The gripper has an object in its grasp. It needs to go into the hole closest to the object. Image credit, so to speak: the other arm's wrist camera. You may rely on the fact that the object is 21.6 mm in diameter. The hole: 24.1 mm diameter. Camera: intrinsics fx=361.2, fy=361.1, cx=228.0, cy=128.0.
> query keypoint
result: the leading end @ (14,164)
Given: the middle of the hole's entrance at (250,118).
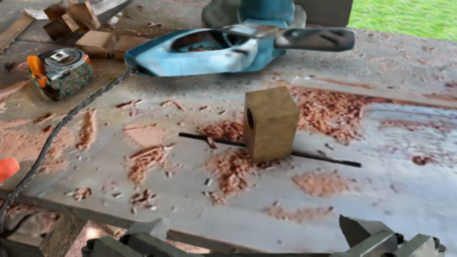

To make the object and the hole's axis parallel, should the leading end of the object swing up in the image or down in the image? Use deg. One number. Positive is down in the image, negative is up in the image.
14
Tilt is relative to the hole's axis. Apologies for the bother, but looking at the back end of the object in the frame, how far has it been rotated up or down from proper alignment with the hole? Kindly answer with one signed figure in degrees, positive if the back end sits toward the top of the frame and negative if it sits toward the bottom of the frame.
-14°
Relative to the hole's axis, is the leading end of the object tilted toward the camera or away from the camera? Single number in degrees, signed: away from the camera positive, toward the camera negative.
-6
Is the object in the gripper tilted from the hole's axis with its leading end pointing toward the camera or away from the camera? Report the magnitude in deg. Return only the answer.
toward, 6 degrees
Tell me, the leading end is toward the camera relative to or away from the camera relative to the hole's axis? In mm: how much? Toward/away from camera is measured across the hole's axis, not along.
Unclear from this view: probably between 12 mm toward and 7 mm away. I'd look again from closer, or from another side.
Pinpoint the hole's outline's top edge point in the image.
(248,107)
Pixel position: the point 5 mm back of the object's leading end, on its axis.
(9,166)
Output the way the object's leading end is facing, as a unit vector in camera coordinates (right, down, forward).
[0.90, -0.42, 0.06]
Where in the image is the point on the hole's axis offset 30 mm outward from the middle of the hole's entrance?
(222,124)
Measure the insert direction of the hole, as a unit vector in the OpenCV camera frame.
[0.97, -0.19, 0.17]
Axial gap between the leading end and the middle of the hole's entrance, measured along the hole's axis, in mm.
236 mm
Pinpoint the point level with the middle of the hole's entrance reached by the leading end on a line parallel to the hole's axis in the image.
(250,119)
